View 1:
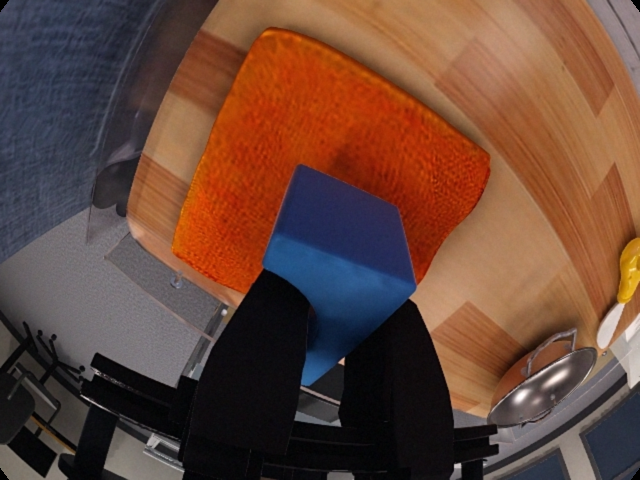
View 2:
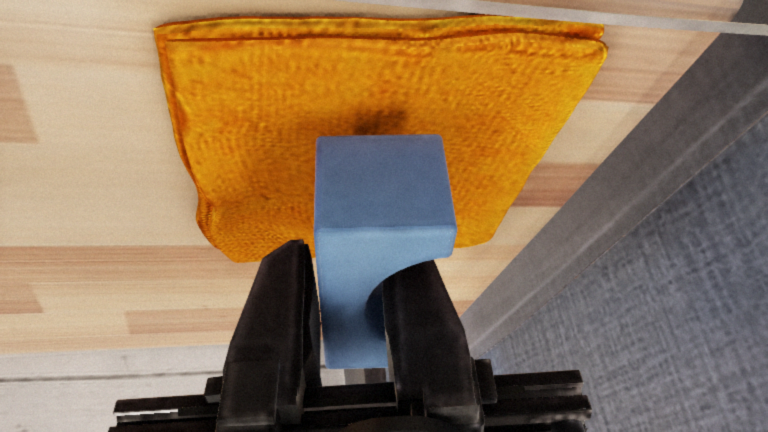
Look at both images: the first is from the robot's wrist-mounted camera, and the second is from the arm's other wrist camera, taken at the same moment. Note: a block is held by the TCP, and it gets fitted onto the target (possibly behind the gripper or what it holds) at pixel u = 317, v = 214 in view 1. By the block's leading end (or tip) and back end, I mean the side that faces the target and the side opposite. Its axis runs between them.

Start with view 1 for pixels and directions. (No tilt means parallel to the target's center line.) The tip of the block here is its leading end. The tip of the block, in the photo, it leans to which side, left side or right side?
left

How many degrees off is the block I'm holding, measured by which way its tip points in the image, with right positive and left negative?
-3°

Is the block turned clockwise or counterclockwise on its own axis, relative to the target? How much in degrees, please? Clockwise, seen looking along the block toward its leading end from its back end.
Counterclockwise, 4°

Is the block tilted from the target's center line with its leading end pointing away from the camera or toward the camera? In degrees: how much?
Toward, 12°

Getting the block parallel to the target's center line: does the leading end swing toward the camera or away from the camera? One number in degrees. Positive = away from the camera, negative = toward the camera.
12

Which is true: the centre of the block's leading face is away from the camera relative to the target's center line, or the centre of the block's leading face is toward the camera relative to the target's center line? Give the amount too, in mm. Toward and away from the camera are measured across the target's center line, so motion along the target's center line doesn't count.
Away, 8.6 mm

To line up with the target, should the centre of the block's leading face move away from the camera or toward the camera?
Toward

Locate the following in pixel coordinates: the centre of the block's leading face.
[309, 258]

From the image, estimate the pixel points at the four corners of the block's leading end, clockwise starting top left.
[297, 160], [400, 206], [316, 318], [245, 294]

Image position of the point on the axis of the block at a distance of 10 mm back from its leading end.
[305, 281]

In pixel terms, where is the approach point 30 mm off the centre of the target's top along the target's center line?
[307, 256]

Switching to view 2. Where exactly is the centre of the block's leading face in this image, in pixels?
[376, 215]

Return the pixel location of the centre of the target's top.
[375, 177]

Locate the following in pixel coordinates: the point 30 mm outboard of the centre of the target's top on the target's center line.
[390, 271]

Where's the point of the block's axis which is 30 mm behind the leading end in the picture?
[382, 311]

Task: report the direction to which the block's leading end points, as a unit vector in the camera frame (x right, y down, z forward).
[-0.05, -0.76, 0.65]

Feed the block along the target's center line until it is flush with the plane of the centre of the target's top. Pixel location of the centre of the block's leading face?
[369, 162]

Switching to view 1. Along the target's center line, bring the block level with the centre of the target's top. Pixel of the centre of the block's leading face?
[314, 235]
